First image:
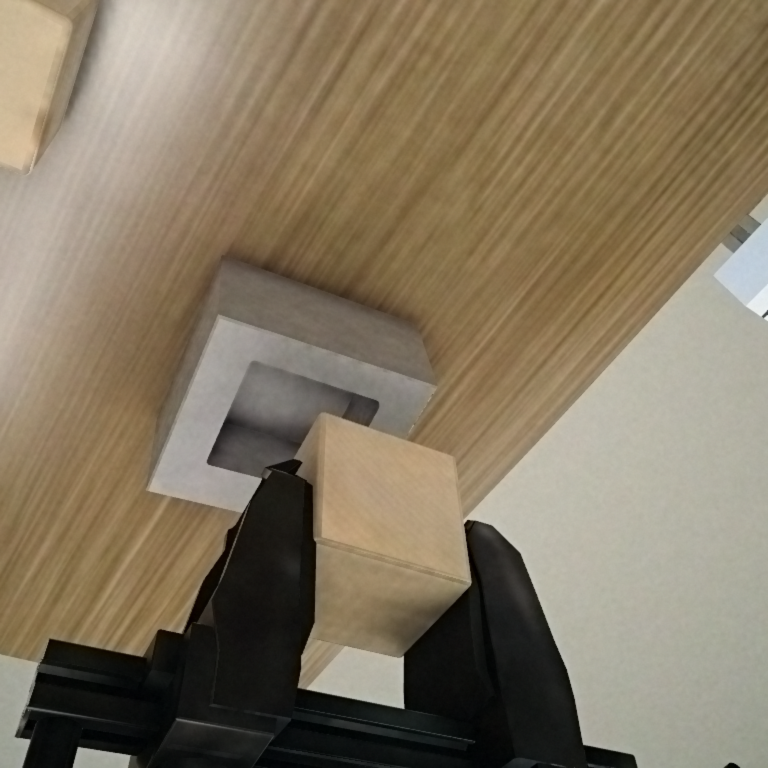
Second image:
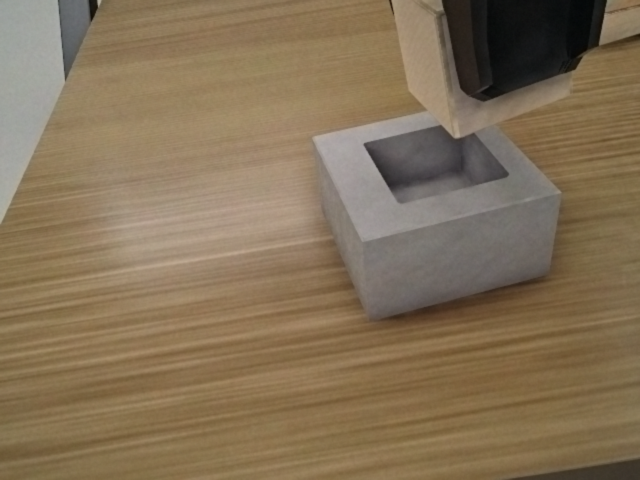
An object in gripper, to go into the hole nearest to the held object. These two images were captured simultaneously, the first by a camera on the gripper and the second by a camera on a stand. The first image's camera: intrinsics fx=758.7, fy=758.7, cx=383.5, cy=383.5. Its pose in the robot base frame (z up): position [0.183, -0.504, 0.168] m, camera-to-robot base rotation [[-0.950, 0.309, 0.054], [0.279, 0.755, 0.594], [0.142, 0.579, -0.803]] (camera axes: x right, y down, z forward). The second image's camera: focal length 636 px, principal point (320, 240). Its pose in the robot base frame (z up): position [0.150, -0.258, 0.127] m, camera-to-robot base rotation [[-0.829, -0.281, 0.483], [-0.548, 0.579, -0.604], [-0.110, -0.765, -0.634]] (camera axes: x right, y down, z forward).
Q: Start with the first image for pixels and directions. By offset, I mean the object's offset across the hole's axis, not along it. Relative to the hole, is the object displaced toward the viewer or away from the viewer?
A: Toward the viewer

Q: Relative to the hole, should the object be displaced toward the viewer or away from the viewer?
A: Away from the viewer

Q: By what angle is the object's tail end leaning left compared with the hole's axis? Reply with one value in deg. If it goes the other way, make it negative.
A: 7

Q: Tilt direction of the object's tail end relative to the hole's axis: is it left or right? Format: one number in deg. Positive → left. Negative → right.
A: 7

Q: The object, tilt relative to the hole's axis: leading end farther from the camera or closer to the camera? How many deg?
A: Closer, 6°

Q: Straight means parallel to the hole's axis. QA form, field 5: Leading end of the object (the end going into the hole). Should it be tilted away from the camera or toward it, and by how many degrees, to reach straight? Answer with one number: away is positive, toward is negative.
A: 6°

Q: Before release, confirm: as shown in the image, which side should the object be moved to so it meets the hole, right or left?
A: Left
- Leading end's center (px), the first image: (361, 479)
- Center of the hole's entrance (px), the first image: (293, 432)
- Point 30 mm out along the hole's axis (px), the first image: (300, 525)
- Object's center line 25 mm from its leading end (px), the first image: (362, 581)
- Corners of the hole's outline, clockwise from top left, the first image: (251, 359), (384, 401), (329, 495), (203, 464)
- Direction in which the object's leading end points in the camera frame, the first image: [-0.03, -0.67, 0.75]
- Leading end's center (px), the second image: (486, 92)
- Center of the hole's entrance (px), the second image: (433, 158)
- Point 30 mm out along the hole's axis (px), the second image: (433, 56)
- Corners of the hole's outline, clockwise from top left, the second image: (361, 142), (462, 119), (513, 176), (398, 204)
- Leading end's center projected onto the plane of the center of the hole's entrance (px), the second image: (481, 169)
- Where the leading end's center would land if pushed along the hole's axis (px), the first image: (349, 413)

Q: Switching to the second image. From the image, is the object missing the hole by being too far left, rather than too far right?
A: No

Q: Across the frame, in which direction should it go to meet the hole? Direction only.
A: left
